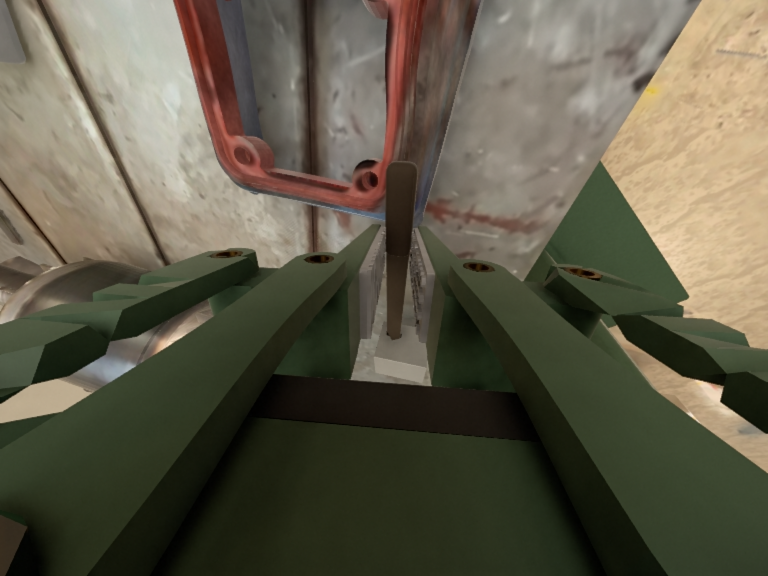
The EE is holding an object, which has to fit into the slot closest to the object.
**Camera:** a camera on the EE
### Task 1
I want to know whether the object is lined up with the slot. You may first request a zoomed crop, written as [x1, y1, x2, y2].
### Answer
[340, 290, 440, 390]
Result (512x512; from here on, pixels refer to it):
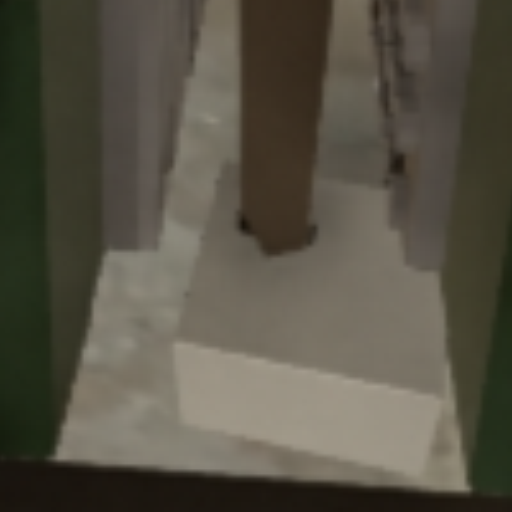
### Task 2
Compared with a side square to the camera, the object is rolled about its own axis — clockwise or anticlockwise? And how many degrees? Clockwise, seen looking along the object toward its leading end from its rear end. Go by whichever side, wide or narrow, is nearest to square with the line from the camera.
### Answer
Clockwise, 10°
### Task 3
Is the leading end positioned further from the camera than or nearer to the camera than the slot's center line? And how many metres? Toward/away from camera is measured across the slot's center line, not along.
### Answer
Nearer, 0.0072 m
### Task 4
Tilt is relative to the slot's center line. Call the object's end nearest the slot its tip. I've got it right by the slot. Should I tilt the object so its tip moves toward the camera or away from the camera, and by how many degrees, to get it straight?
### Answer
Tip away from the camera, 9°
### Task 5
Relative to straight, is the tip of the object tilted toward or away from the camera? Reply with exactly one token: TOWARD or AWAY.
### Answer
TOWARD
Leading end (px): (271, 255)
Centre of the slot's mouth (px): (275, 227)
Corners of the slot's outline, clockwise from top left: (238, 208), (317, 224), (313, 246), (232, 231)
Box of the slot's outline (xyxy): [232, 208, 317, 246]
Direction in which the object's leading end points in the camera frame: [-0.01, 0.78, 0.63]
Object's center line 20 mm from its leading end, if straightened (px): (273, 183)
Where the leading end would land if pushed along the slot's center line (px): (271, 269)
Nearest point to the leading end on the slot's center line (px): (275, 213)
